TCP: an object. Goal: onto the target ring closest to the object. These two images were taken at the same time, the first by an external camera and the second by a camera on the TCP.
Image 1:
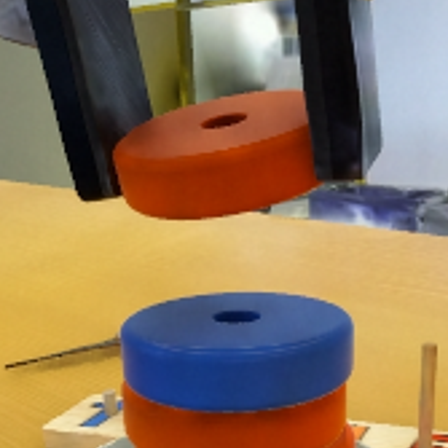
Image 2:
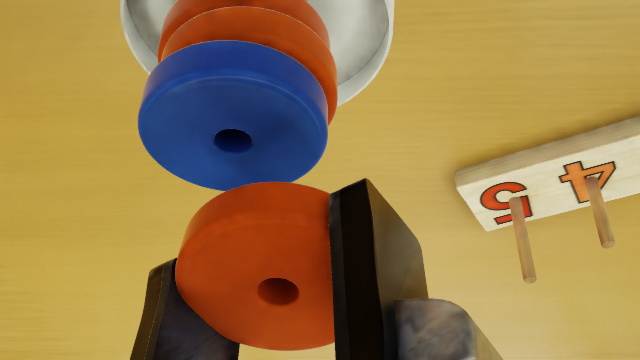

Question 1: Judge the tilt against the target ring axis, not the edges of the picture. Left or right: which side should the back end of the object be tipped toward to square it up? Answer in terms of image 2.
Right
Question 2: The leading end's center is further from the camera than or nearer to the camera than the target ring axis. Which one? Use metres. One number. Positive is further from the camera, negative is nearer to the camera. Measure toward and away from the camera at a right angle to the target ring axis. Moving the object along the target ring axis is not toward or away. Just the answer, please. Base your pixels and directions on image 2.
+0.0078
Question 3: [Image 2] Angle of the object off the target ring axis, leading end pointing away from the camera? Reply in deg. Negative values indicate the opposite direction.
+14
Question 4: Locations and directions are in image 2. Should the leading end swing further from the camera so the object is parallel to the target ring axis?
no
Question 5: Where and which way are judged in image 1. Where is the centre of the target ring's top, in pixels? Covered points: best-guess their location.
(236, 316)
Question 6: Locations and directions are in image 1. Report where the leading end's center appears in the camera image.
(235, 180)
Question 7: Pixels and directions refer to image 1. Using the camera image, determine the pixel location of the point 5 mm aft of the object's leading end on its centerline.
(229, 150)
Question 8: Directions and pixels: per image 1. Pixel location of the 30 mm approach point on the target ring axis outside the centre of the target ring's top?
(228, 119)
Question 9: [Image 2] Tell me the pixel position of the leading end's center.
(282, 252)
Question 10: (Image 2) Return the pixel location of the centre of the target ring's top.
(233, 142)
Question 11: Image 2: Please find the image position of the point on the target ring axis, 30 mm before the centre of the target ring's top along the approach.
(219, 278)
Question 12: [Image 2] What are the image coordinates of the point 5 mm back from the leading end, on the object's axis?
(280, 272)
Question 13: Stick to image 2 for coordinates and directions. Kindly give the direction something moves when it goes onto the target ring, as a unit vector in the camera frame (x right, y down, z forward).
[0.00, -0.81, 0.59]
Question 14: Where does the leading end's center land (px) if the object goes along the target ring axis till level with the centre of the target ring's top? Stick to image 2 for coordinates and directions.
(285, 169)
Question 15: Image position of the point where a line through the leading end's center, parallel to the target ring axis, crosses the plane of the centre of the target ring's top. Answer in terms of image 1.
(240, 296)
